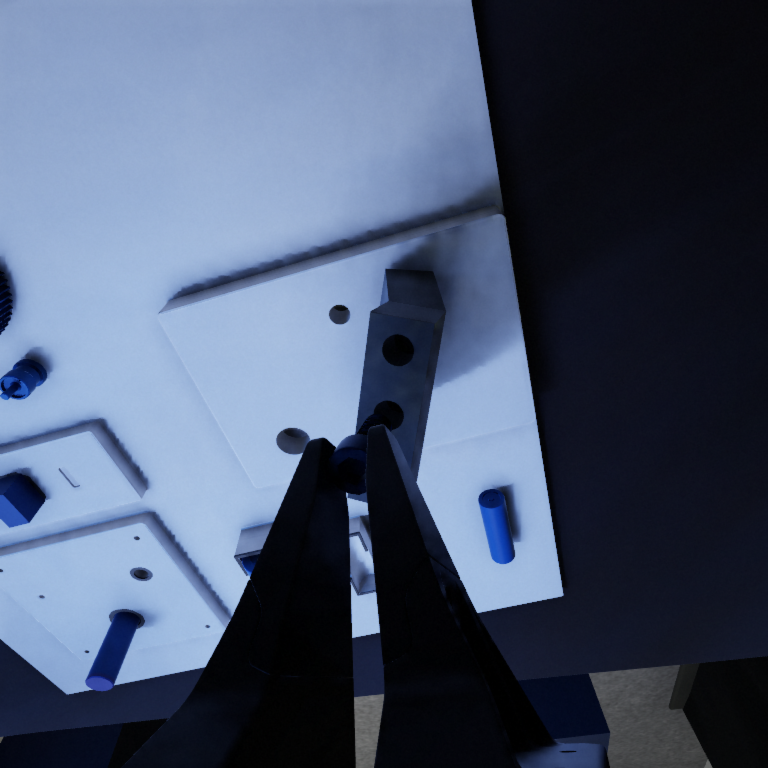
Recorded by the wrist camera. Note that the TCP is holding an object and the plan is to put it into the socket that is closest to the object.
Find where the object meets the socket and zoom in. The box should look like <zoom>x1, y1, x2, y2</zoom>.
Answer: <zoom>300, 340, 450, 490</zoom>
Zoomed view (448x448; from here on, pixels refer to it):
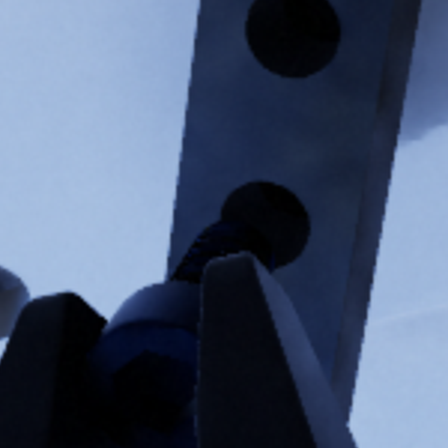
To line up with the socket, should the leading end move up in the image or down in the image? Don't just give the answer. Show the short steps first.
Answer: Leading end at [233, 257], socket at [264, 225]
Gap along the axis ≈ 19.4 mm
Pushed straight in, it lands at [279, 192]
Its miss has a component of 34.0 px up in the image
Scale that way ≈ 8.7 px/mm
Offset = 34.0 / 8.7 = 3.9 mm
=> down
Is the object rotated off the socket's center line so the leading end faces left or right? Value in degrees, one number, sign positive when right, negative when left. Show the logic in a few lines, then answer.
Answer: Leading end at [233, 257]
20 mm back along its center line: [183, 347]
If it were straight, that would be at [172, 343]
The difference has a component of 10.0 px right
At about 11.5 px/mm, that's 10.0 / 11.5 = 0.9 mm
Its tail end leans asin(0.9 / 20) = 3° that way, so its leading end points left
=> -3
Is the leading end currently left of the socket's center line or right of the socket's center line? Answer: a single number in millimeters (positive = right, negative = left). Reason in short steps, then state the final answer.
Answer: Leading end at [233, 257], socket at [264, 225]
Gap along the axis ≈ 19.4 mm
Pushed straight in, it lands at [279, 192]
Its miss has a component of 15.3 px right
Scale that way ≈ 9.02 px/mm
Offset = 15.3 / 9.02 = 1.7 mm
=> 1.7
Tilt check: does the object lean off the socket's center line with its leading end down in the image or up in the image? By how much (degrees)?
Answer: up, 1°
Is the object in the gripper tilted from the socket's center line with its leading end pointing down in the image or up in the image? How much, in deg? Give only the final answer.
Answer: up, 1°
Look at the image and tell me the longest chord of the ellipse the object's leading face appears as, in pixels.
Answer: 84 px
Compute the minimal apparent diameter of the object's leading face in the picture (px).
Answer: 76 px
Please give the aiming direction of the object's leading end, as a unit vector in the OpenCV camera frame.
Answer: [0.20, -0.30, 0.93]
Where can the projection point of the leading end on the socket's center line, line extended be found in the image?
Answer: [217, 293]
